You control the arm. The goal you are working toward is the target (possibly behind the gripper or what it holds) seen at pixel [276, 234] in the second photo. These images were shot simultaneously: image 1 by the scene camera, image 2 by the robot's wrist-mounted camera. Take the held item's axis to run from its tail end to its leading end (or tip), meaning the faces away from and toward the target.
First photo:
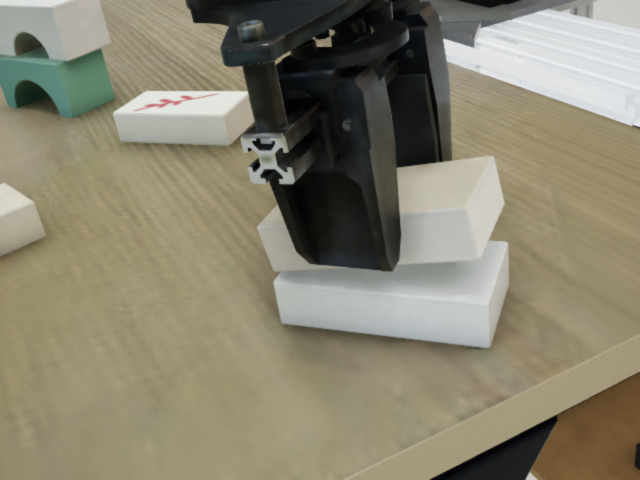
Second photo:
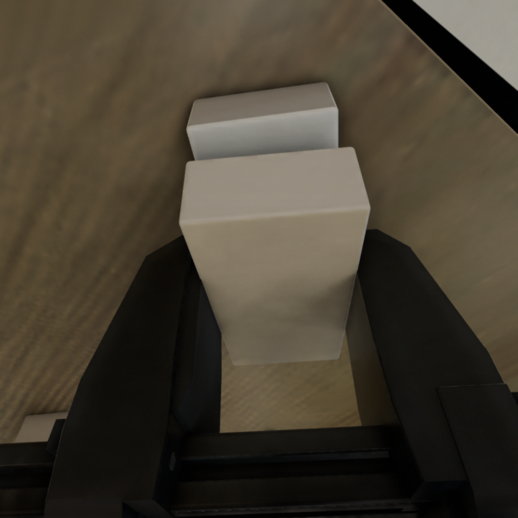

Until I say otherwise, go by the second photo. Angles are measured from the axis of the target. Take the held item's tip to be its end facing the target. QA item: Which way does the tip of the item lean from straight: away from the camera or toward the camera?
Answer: The tip leans 11° toward the camera.
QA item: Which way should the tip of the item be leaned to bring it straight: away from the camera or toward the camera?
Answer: The tip should be leaned 11° away from the camera.
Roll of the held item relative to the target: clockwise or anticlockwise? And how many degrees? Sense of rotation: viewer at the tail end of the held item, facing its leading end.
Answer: 3° clockwise
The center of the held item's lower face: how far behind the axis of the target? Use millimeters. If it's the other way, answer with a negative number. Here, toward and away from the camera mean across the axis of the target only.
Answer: 0.5
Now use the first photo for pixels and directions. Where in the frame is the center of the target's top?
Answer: (390, 261)
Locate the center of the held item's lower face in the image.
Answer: (387, 239)
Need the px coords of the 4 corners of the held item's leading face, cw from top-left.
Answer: (314, 221), (505, 203), (480, 261), (272, 273)
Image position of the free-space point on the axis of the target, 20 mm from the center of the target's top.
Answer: (384, 197)
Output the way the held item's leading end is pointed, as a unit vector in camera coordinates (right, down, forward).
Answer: [0.30, 0.86, 0.41]
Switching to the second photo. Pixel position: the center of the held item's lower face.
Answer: (277, 255)
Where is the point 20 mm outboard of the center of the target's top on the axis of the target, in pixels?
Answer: (281, 295)
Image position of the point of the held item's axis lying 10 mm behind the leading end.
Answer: (279, 291)
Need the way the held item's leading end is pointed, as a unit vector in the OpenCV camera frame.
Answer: [-0.03, -0.80, 0.59]
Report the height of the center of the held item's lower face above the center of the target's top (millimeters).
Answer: 7.0
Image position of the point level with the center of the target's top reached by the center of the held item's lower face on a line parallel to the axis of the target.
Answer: (275, 236)
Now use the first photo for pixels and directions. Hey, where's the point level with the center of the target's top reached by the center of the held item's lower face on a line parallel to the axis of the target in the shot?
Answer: (389, 260)
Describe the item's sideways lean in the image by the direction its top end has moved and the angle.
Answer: Left, 10°
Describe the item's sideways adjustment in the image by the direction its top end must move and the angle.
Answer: Right, 10°
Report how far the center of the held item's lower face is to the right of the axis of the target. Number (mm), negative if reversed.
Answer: -0.4
